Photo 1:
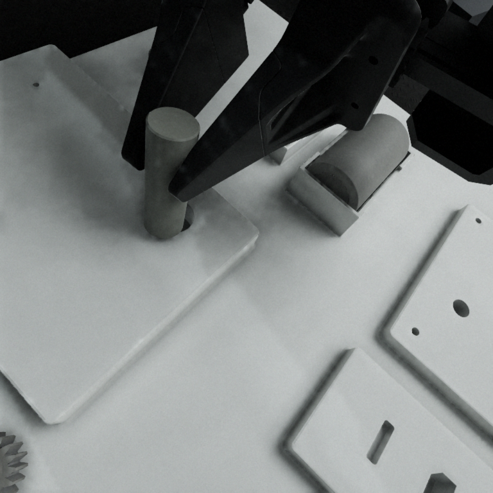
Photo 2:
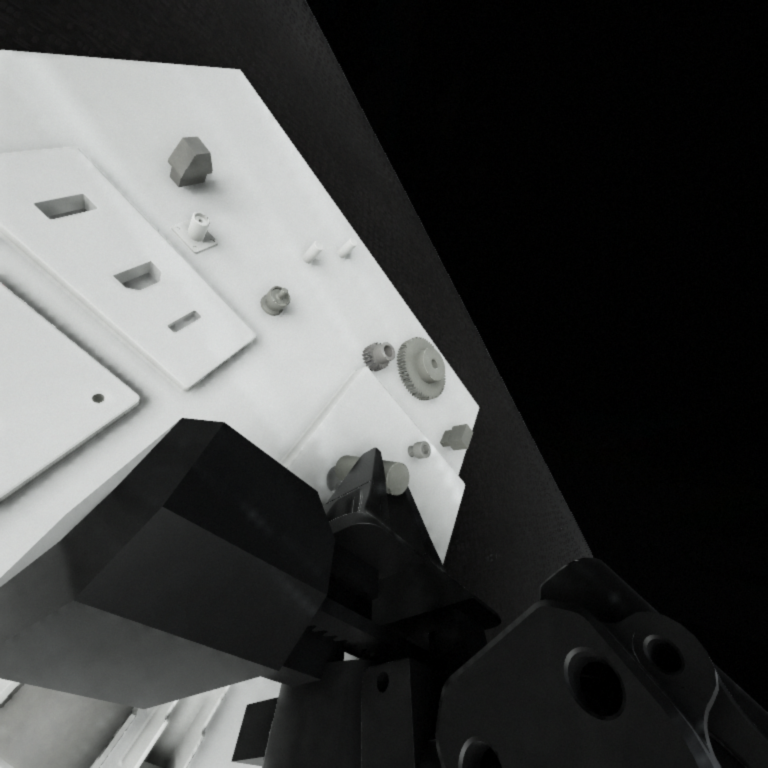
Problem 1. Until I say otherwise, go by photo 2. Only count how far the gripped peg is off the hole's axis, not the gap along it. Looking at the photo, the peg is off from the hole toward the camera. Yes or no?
No
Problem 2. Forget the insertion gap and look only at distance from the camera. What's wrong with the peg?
Too far from the camera.
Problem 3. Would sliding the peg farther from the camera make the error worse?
Yes
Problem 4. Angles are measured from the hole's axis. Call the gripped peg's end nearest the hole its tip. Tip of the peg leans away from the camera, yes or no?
Yes
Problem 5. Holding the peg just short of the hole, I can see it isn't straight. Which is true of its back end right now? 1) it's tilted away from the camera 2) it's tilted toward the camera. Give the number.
2
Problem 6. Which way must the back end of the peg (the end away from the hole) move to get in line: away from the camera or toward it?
Away from the camera
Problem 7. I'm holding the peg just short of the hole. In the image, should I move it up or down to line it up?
down
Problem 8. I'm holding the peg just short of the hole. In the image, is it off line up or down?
up
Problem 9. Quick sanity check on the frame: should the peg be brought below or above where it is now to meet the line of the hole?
Below
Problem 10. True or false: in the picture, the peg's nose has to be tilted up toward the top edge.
False
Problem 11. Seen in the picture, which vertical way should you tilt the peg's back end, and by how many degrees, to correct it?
Up, 9°
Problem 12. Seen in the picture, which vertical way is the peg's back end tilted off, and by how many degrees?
Down, 9°
